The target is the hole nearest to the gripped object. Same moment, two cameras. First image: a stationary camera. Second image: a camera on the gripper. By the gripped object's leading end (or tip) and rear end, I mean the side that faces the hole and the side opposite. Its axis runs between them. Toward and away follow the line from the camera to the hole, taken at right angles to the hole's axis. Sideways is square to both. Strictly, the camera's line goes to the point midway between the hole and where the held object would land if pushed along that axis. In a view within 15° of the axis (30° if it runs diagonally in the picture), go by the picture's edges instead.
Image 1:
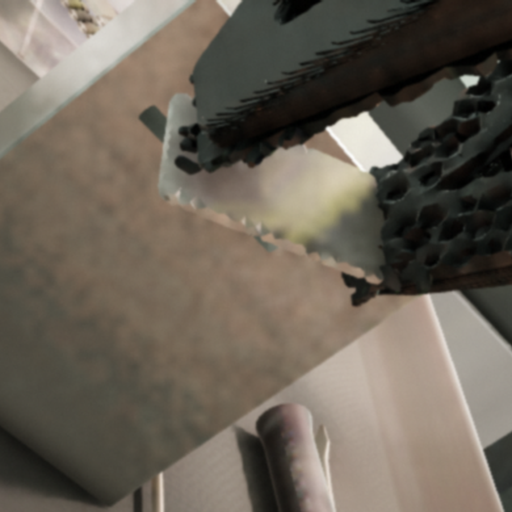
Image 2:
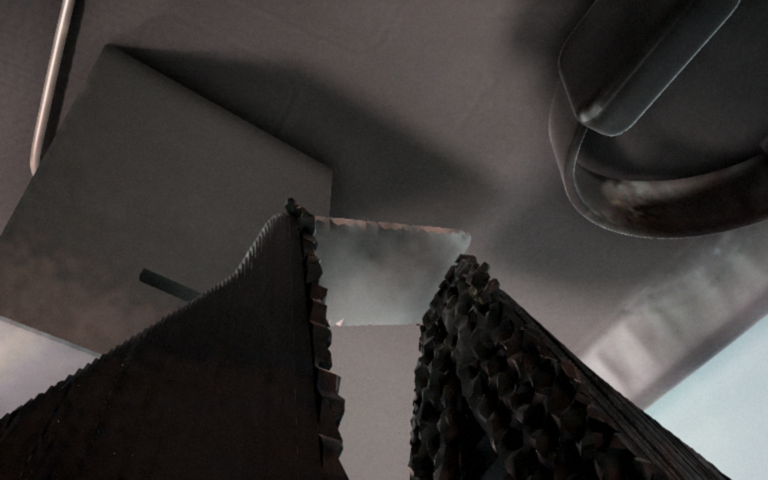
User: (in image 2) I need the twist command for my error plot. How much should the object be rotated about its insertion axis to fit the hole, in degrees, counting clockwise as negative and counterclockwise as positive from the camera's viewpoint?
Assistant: -22°
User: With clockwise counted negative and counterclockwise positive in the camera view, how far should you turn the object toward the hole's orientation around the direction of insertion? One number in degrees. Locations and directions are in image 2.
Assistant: -22°
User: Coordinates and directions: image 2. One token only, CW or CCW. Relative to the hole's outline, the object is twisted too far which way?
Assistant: CCW
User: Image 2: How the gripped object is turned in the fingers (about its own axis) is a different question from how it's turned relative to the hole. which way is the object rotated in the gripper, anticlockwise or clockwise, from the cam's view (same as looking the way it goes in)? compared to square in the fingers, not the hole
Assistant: anticlockwise
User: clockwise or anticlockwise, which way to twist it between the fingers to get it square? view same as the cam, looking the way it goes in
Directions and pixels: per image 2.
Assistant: clockwise
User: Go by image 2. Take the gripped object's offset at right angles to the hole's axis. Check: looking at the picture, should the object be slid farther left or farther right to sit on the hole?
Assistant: Farther left
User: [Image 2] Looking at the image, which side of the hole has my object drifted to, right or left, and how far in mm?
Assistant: Right, 18.4 mm
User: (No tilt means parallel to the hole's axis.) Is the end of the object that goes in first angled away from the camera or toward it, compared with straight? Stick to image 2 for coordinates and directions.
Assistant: toward
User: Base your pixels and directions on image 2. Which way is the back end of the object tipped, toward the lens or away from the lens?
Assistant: Away from the lens
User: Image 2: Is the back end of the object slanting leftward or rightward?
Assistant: It slants leftward.
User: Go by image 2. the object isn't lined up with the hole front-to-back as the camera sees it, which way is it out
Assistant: forward, toward the camera
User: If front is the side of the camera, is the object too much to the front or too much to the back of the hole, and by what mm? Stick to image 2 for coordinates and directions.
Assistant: Too much to the front, 15.5 mm.
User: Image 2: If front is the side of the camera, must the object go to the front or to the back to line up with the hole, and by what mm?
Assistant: To the back, 15.5 mm.
